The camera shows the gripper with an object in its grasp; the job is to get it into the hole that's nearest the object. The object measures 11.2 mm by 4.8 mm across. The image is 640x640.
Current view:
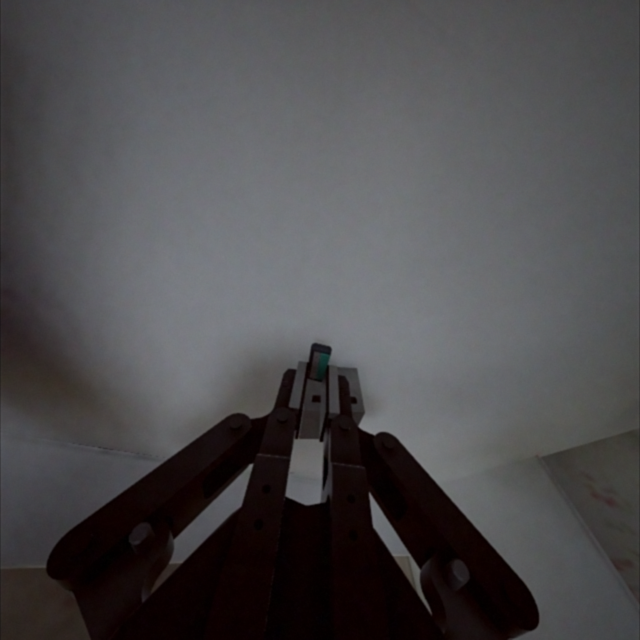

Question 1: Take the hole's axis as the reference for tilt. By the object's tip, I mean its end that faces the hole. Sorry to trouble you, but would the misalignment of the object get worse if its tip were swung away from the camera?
Yes

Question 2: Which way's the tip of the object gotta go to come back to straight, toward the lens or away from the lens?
Toward

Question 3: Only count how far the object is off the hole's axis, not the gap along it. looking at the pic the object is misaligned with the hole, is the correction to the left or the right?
to the right

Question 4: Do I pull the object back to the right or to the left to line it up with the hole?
right

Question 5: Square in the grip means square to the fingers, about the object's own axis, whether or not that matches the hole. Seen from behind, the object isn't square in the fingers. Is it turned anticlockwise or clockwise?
clockwise

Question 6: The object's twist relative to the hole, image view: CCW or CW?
CW

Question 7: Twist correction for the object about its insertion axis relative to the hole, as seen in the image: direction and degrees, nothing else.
counterclockwise 13°
